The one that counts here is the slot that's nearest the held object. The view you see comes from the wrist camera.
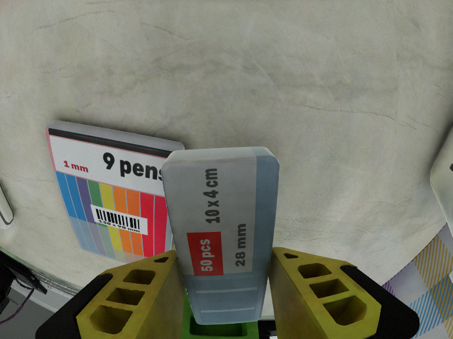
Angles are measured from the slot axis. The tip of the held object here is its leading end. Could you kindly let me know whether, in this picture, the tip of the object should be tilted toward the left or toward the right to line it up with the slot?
The tip should be tilted toward the left.
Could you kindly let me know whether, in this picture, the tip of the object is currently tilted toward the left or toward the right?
The tip is tilted toward the right.
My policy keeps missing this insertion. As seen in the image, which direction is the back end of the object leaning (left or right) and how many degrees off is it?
Left, 15 degrees
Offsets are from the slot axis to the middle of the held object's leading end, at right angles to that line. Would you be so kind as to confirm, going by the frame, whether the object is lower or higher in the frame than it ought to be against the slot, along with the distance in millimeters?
Higher, 1.3 mm
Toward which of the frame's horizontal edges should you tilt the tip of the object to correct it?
Toward the top edge
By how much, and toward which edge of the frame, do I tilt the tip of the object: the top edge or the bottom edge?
13° toward the top edge
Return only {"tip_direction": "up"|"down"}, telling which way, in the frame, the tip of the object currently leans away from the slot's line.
{"tip_direction": "down"}
